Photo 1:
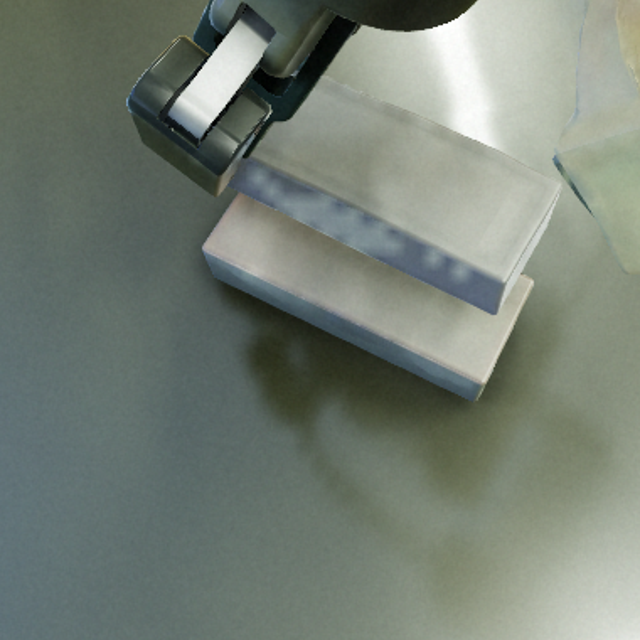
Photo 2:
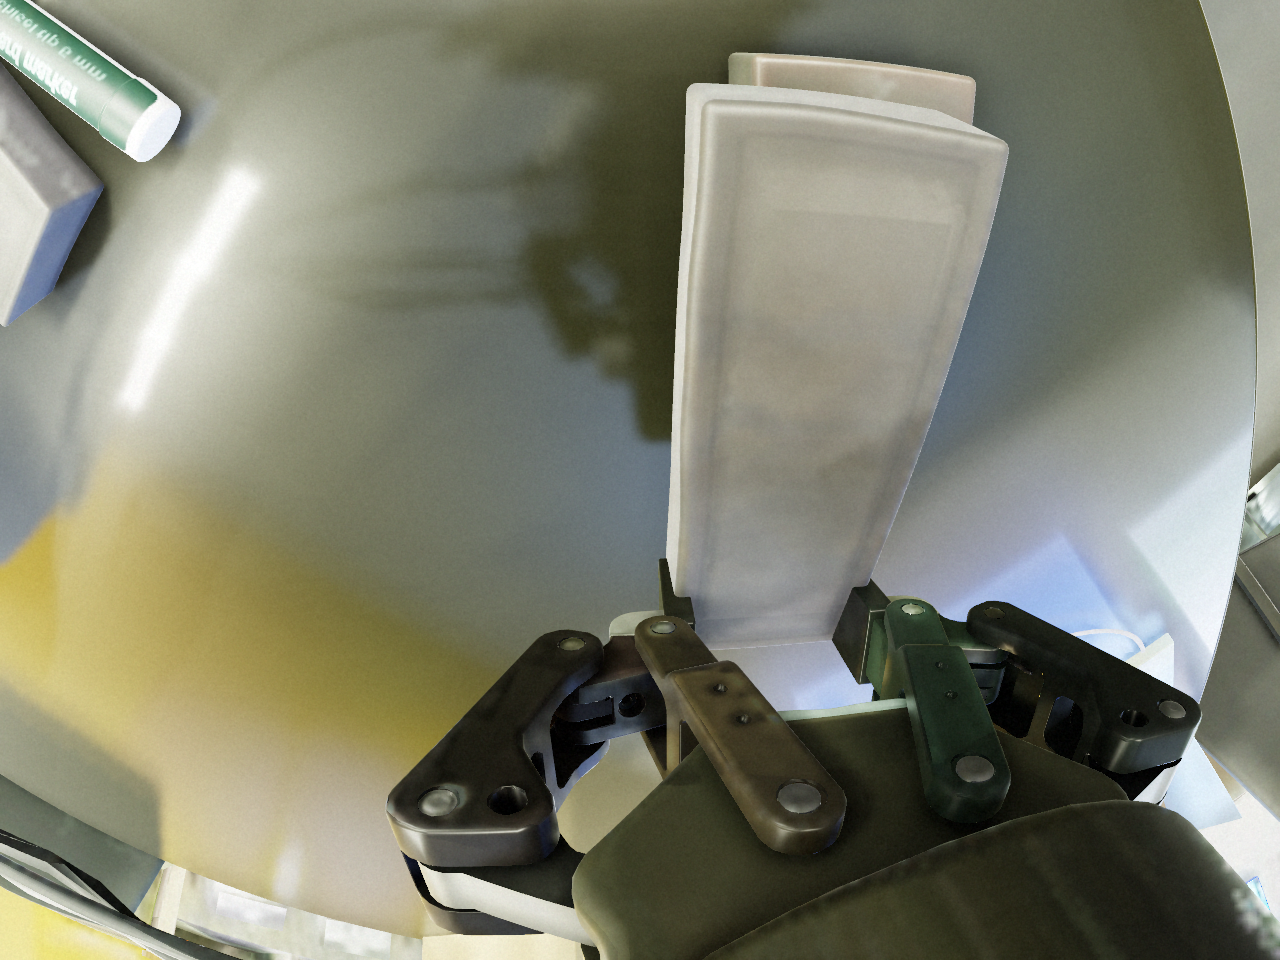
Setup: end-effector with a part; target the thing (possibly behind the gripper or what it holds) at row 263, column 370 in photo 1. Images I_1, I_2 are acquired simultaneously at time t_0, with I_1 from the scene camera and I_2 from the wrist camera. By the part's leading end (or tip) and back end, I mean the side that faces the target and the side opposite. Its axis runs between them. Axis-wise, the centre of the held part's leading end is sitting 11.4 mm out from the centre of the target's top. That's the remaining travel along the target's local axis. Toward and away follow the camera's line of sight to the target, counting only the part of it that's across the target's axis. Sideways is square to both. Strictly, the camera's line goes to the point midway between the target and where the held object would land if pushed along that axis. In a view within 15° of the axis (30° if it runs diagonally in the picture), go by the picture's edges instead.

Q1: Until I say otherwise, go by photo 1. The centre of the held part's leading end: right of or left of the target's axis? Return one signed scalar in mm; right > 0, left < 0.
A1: 0.6
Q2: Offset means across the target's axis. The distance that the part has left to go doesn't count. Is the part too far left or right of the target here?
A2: right
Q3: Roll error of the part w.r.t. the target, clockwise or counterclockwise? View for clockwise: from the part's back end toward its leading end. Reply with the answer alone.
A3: clockwise
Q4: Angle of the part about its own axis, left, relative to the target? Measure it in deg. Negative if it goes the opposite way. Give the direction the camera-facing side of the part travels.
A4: 2.8
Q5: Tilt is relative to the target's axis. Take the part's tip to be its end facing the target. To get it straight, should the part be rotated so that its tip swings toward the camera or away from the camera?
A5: Away from the camera
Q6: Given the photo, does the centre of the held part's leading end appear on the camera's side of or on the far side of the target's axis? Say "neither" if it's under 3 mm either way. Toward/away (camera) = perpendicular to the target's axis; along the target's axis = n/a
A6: far side
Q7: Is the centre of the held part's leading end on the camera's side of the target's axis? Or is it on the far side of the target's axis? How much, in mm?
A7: 22.5 mm to the far side
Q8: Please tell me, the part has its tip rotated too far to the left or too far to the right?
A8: Too far to the right.
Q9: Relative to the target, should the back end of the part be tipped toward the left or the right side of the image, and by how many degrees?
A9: Toward the right side, 2.1 degrees
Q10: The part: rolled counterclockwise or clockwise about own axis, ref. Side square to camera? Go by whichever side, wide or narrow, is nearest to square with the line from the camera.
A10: clockwise
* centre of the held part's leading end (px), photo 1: (373,198)
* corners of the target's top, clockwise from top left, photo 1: (264,151), (536,278), (485,386), (198,248)
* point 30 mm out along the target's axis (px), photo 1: (371,224)
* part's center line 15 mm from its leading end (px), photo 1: (372,174)
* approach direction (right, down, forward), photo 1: [-0.09, 0.31, 0.95]
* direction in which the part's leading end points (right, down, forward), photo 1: [-0.05, 0.37, 0.93]
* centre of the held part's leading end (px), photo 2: (780,390)
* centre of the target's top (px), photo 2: (852,327)
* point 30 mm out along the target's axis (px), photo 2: (904,394)
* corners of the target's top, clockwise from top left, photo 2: (752,53), (979,77), (898,510), (736,528)
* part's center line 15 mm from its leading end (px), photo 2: (795,432)
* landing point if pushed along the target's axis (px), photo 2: (767,365)
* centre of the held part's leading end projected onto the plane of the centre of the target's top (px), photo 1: (373,214)
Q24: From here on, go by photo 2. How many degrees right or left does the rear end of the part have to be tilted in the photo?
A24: 4.1° right.
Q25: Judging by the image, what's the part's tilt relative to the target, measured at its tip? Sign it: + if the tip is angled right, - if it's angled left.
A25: 4.1°
